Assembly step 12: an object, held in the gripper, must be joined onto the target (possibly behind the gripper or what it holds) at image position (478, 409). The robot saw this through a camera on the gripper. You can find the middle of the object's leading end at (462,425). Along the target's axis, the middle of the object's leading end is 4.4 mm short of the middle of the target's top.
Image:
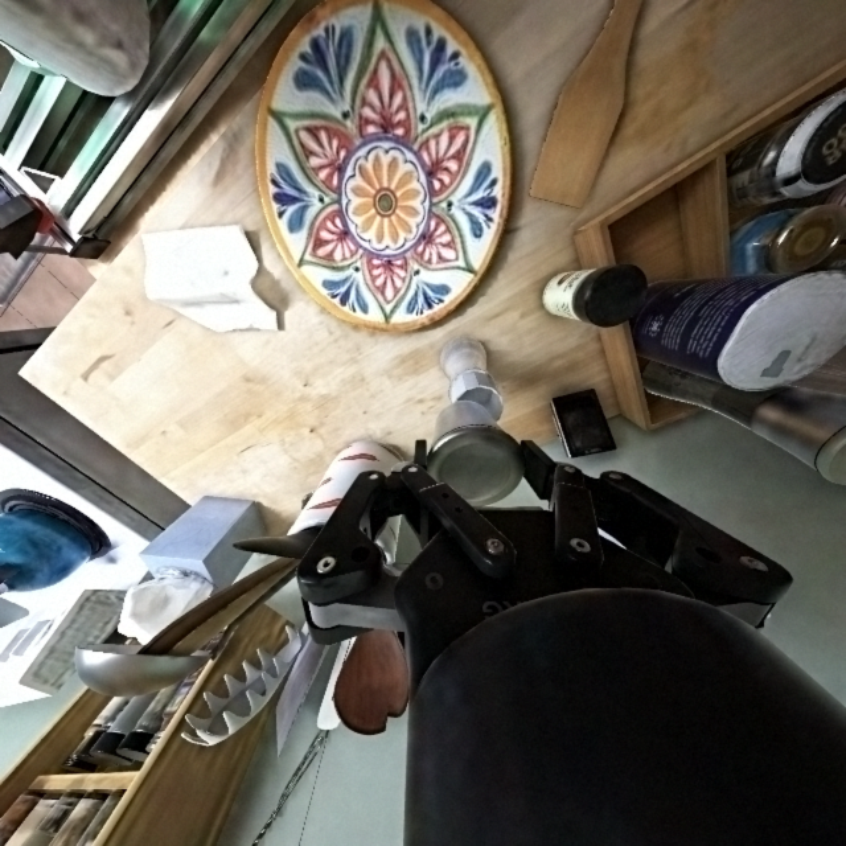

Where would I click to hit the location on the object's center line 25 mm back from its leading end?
(466,441)
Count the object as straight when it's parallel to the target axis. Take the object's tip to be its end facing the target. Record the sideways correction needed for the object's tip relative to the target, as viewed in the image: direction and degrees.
Right, 2°
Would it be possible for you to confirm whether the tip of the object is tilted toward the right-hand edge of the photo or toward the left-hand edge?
It is tilted toward the left-hand edge.
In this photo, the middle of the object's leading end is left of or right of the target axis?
Left
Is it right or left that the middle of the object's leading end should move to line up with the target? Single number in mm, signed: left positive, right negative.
-16
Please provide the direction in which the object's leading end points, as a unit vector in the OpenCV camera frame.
[0.02, -0.48, 0.88]
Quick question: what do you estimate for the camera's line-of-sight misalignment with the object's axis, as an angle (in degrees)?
30 degrees
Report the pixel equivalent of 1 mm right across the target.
1.2
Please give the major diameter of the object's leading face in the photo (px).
56 px
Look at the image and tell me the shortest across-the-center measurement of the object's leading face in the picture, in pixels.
48 px
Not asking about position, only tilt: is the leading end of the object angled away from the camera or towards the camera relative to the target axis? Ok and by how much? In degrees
Towards, 1 degree
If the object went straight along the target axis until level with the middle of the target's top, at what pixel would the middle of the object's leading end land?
(462,423)
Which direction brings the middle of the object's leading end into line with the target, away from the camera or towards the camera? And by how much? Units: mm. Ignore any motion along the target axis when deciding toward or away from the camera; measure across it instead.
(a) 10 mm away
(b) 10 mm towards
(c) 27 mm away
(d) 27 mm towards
b
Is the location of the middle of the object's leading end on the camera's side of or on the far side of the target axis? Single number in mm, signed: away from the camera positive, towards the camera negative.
10
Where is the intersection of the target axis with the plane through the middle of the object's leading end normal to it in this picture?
(478,411)
